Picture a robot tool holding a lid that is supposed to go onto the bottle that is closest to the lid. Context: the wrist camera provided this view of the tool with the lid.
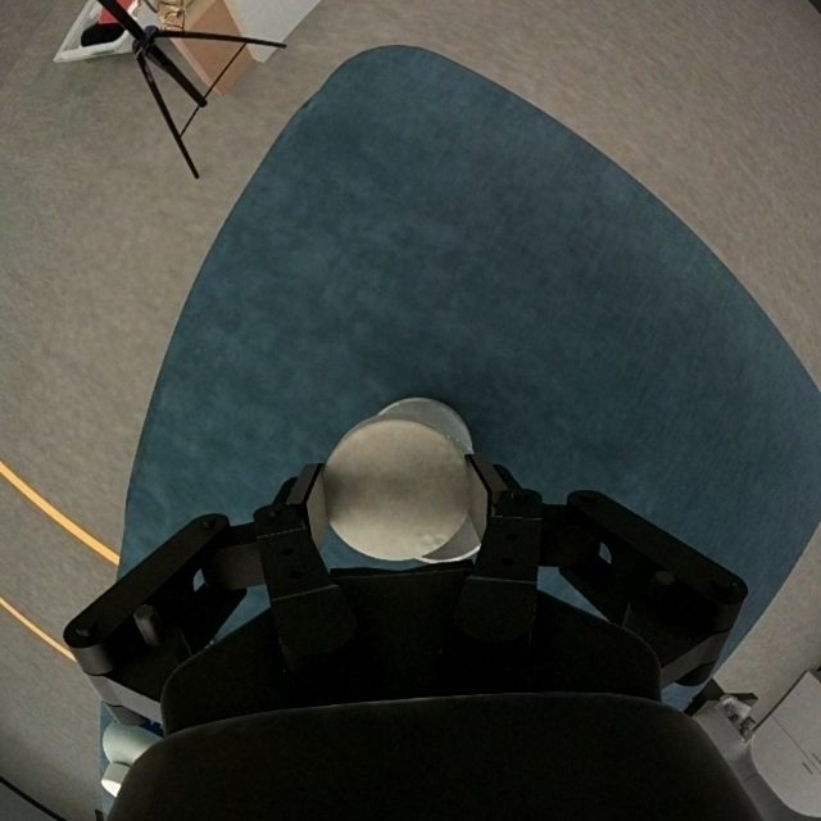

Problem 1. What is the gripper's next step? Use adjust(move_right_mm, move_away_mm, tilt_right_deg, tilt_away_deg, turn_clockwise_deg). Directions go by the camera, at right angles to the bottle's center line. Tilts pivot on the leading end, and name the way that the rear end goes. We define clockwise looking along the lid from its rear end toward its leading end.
adjust(16.3, 23.1, 0, 4, 0)
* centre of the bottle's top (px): (444, 516)
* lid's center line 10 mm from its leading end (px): (396, 486)
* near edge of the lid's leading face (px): (380, 414)
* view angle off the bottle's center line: 28.2°
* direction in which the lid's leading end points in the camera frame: [-0.05, -0.15, 0.99]
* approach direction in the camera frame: [-0.07, -0.21, 0.97]
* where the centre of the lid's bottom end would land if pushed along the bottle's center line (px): (395, 475)
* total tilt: 3.6°
